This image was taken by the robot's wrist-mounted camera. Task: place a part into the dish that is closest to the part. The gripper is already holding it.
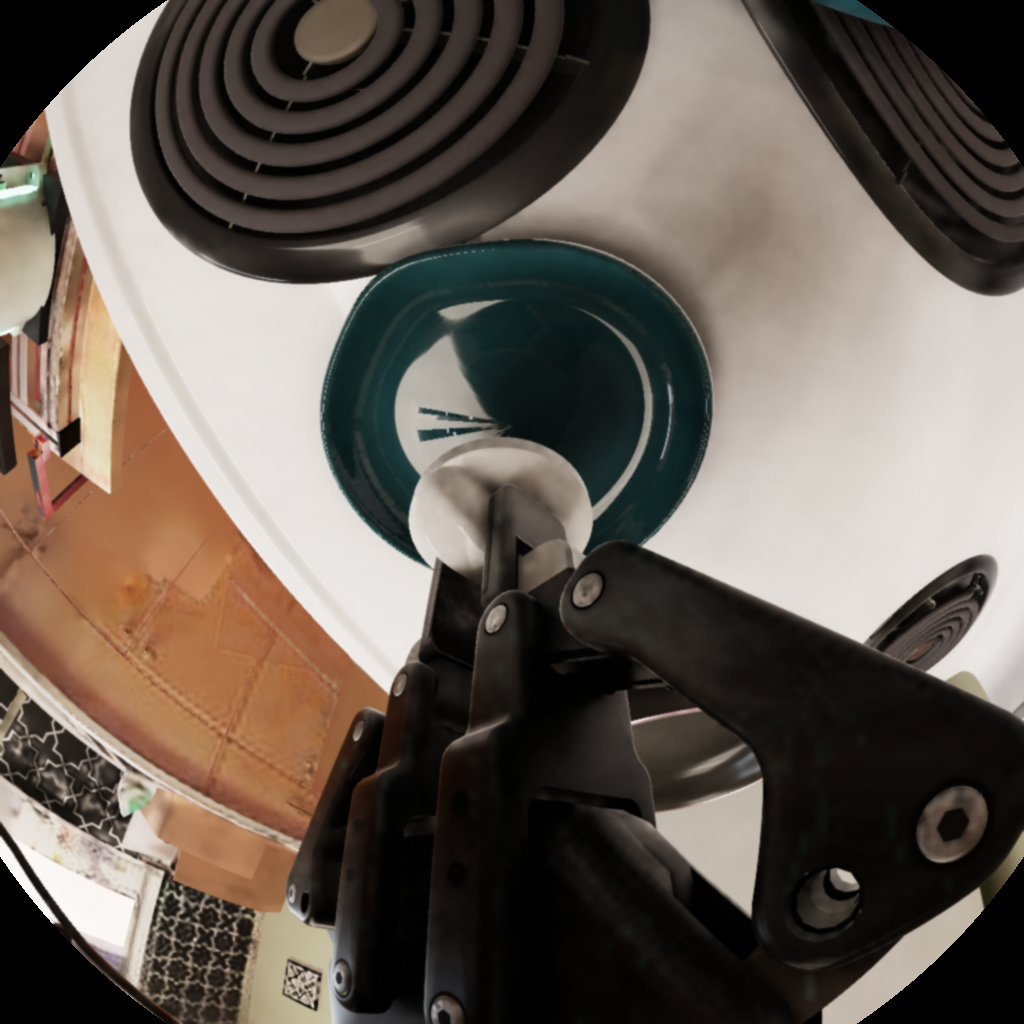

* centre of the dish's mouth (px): x=513, y=444
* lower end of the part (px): x=500, y=517
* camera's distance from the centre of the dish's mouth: 13.1 cm
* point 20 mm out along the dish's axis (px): x=510, y=478
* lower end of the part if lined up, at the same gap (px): x=510, y=480
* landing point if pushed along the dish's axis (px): x=504, y=477
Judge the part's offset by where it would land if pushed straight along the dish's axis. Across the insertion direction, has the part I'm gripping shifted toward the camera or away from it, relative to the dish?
It has shifted away from the camera.
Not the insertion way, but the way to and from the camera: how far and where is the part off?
12.3 mm too far from the camera
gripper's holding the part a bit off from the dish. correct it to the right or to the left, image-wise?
to the right
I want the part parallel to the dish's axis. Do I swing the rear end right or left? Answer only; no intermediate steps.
left
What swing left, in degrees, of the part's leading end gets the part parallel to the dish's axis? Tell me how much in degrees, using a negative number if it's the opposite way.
-4
